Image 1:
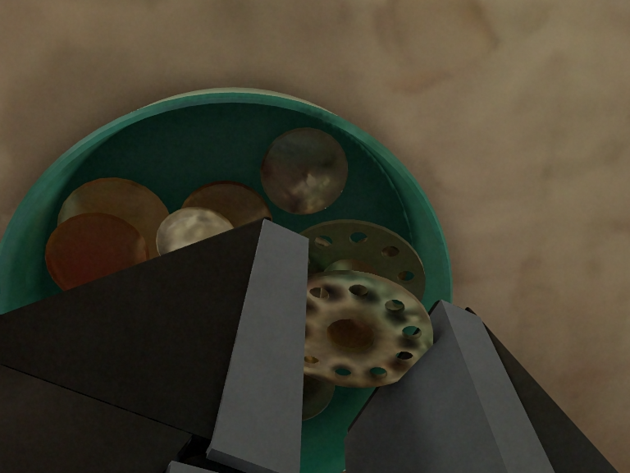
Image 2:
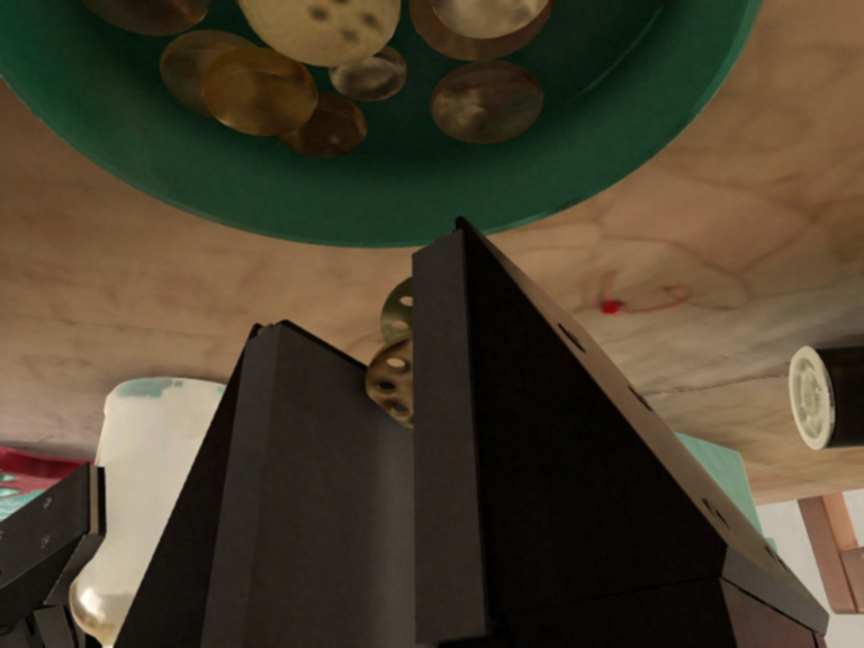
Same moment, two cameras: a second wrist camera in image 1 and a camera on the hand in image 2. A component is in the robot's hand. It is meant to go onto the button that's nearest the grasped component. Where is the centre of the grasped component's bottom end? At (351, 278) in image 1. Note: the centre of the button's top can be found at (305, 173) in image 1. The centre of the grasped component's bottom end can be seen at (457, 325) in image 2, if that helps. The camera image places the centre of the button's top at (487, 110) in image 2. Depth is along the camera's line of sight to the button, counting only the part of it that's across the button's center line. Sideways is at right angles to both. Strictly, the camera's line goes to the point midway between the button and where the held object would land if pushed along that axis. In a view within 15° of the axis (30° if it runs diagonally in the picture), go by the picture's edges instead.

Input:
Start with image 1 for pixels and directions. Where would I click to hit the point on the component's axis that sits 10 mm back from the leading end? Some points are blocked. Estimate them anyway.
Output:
(347, 330)

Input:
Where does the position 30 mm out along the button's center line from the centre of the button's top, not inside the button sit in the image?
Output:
(334, 219)

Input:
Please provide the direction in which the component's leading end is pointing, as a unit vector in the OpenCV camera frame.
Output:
[0.11, -0.60, 0.79]

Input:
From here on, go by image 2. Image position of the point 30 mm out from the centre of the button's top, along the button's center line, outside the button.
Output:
(499, 282)

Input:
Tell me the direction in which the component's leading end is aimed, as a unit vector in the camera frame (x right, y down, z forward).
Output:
[0.12, -0.70, 0.70]

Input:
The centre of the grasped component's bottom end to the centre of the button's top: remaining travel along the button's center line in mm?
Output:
37.1 mm

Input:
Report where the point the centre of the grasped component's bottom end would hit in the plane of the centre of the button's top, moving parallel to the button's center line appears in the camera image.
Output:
(447, 103)

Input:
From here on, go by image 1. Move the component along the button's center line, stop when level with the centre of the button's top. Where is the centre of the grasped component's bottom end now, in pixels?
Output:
(310, 204)

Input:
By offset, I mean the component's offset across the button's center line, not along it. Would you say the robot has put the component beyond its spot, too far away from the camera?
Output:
Yes

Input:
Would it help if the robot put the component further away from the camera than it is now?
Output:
No

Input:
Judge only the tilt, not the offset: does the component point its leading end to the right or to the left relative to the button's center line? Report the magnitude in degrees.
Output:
right, 22°

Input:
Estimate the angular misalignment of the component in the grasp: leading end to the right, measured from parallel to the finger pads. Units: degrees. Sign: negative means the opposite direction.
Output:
0

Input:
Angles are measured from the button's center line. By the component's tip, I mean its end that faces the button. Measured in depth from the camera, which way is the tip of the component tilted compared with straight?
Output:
Toward the camera

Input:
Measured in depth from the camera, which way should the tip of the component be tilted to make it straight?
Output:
Away from the camera

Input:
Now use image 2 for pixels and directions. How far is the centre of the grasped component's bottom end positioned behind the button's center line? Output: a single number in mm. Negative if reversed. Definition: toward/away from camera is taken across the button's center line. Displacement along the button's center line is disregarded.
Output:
-2.4

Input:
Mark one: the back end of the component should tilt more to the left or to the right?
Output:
right
